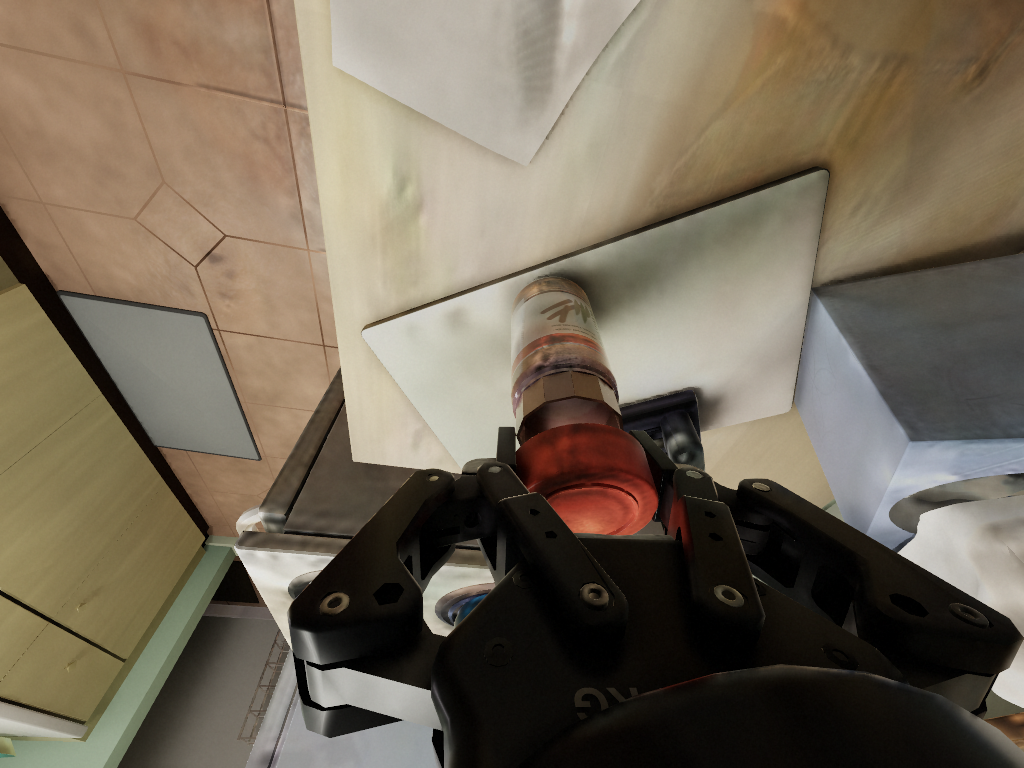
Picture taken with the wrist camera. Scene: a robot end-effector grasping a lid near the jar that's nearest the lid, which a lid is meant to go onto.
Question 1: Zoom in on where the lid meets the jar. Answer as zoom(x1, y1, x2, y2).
zoom(440, 320, 680, 560)
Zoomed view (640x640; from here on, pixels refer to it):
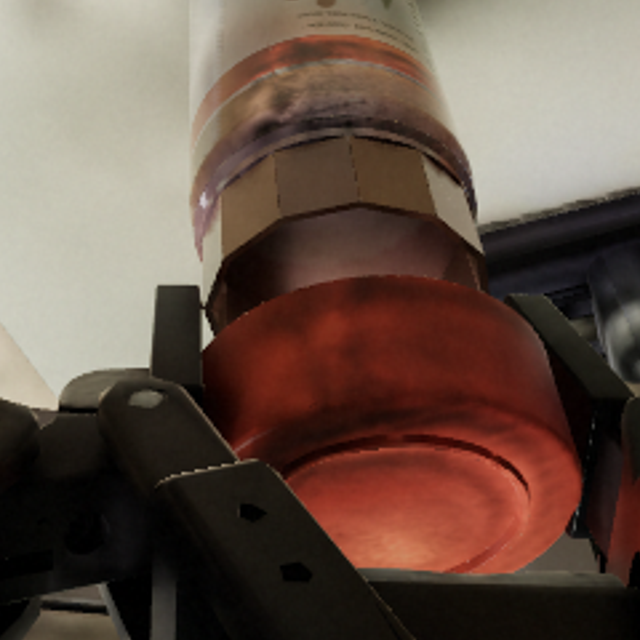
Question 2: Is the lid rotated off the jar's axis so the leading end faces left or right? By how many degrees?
left, 0.6 degrees
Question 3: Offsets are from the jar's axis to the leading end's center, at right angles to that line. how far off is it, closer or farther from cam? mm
closer, 2 mm
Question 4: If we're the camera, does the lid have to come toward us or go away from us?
away from us
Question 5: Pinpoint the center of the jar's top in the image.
(346, 308)
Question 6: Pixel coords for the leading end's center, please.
(363, 399)
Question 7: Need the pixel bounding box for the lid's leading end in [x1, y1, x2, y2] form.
[183, 273, 548, 499]
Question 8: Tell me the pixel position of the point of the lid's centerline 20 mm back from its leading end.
(385, 519)
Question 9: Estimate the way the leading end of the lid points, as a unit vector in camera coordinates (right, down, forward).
[-0.01, -0.64, 0.77]
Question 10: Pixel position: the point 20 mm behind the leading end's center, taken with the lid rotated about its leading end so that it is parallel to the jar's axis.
(383, 519)
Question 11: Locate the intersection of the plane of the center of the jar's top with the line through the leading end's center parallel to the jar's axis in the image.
(347, 298)
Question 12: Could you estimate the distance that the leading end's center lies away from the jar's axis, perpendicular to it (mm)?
2 mm
